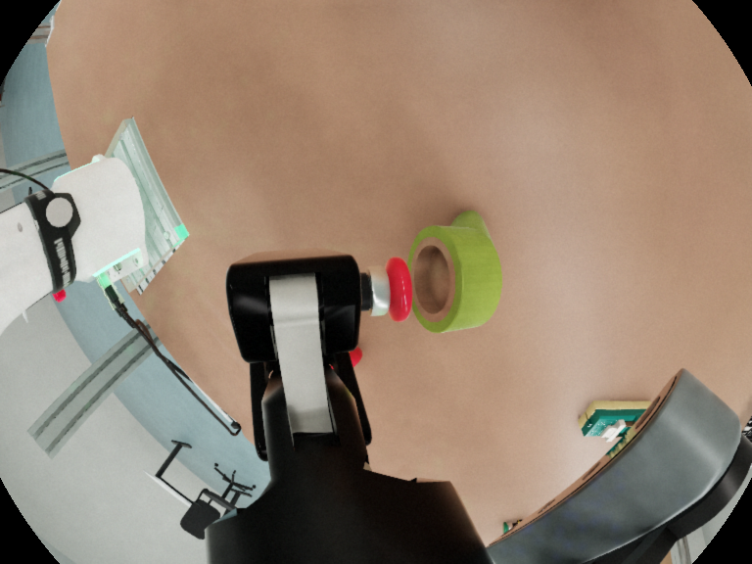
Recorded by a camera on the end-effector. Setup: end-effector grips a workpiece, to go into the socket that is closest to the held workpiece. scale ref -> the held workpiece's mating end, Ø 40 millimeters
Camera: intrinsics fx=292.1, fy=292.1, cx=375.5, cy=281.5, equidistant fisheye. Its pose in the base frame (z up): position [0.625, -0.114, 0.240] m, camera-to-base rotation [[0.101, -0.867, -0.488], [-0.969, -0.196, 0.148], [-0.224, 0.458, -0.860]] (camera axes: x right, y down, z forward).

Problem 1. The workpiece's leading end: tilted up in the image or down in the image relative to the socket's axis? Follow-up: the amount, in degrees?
0.5° up
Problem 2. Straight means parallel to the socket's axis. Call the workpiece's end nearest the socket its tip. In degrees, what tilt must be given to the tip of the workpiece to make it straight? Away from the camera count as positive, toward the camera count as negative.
+7.9°
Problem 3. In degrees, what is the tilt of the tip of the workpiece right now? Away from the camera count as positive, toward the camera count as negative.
-7.9°
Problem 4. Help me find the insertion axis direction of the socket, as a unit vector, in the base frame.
[-0.04, -0.85, -0.53]
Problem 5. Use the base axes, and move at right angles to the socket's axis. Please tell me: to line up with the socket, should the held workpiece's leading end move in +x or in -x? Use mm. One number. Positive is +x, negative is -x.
5.7
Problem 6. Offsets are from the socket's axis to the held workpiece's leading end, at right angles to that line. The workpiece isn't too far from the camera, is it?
Yes, it is.
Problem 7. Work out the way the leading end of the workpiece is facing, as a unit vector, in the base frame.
[0.04, -0.90, -0.43]
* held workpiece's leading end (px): (404, 288)
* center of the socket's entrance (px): (430, 279)
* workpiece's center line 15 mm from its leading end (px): (380, 290)
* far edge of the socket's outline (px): (414, 280)
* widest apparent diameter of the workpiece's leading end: 61 px
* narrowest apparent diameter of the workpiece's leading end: 19 px
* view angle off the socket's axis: 58.9°
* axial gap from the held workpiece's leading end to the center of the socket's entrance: 17.1 mm
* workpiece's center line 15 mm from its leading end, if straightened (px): (381, 290)
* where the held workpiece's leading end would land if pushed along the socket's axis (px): (428, 287)
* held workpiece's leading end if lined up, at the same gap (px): (406, 280)
